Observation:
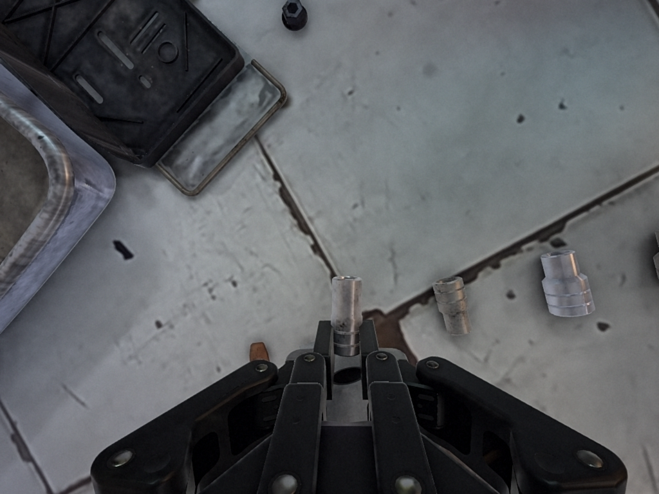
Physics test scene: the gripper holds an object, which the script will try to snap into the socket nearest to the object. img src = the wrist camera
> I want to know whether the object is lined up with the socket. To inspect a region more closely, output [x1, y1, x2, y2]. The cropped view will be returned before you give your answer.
[260, 250, 430, 420]
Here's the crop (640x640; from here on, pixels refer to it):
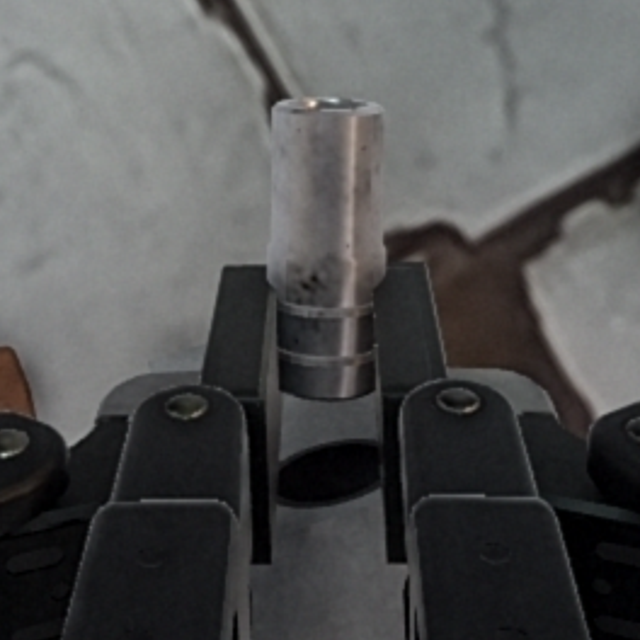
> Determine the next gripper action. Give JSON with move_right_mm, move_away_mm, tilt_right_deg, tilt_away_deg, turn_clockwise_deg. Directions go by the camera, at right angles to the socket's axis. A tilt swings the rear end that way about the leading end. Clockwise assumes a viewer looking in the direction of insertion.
{"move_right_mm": -1.9, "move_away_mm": 1.6, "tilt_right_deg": -13, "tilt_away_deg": 1, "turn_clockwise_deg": 0}
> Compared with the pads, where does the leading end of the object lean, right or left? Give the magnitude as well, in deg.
2 deg left
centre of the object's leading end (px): (325, 381)
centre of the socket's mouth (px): (331, 471)
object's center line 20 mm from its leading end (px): (326, 239)
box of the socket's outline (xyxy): [272, 443, 391, 502]
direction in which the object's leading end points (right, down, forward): [-0.01, 1.00, 0.02]
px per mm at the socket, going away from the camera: 3.1
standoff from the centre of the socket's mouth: 13.4 mm
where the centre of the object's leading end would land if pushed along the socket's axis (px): (345, 473)
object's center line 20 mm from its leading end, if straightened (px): (293, 242)
